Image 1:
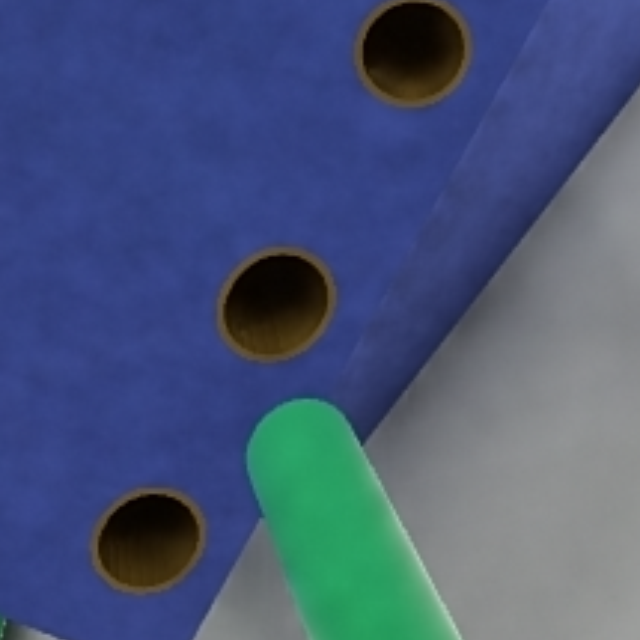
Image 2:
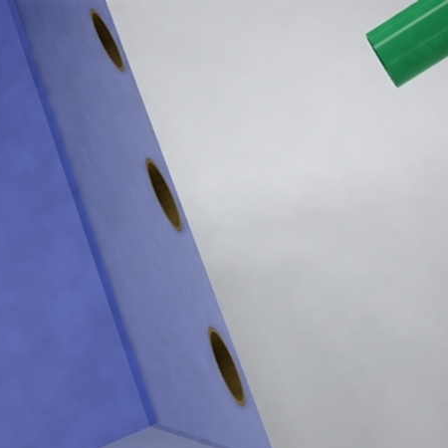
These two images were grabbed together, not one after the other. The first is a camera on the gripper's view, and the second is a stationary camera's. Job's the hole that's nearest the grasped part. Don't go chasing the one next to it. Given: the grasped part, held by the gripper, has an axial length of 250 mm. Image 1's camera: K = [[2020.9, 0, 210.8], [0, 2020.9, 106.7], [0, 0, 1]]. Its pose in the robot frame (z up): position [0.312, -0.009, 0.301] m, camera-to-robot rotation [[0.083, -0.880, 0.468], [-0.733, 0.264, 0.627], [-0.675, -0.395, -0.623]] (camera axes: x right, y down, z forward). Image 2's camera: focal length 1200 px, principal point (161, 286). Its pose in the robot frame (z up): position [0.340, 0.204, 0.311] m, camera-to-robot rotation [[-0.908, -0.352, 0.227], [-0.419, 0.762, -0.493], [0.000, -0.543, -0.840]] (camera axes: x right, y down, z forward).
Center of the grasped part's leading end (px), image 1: (300, 452)
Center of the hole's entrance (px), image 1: (276, 305)
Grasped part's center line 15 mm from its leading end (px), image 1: (333, 536)
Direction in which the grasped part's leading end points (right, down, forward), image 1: [-0.11, -0.21, 0.97]
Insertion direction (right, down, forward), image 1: [-0.07, -0.31, 0.95]
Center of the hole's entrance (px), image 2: (163, 194)
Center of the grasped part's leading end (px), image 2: (381, 61)
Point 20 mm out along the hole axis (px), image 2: (290, 133)
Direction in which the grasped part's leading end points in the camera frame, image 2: [-0.84, 0.50, 0.21]
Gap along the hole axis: 35.2 mm
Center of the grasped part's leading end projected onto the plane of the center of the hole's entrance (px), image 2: (150, 173)
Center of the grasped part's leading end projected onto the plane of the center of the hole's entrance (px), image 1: (258, 270)
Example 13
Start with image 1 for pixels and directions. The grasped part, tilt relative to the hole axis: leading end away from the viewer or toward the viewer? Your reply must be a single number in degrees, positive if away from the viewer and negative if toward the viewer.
5
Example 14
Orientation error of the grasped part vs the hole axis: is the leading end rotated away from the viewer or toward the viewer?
Away
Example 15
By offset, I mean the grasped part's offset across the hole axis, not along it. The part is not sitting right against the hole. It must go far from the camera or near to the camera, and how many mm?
Far from the camera, by 3.8 mm.
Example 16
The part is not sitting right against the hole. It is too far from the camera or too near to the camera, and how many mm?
Too near to the camera, by 3.8 mm.
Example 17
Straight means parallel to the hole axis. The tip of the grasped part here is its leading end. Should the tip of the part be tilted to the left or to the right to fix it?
The tip should be tilted to the right.
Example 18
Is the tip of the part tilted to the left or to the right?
The tip is tilted to the left.
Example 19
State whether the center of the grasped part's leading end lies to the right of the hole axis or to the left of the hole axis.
Left
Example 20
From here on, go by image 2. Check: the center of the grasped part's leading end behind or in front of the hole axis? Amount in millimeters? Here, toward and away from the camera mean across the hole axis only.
1.7 mm in front
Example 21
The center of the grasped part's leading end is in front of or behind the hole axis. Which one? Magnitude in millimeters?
1.7 mm in front
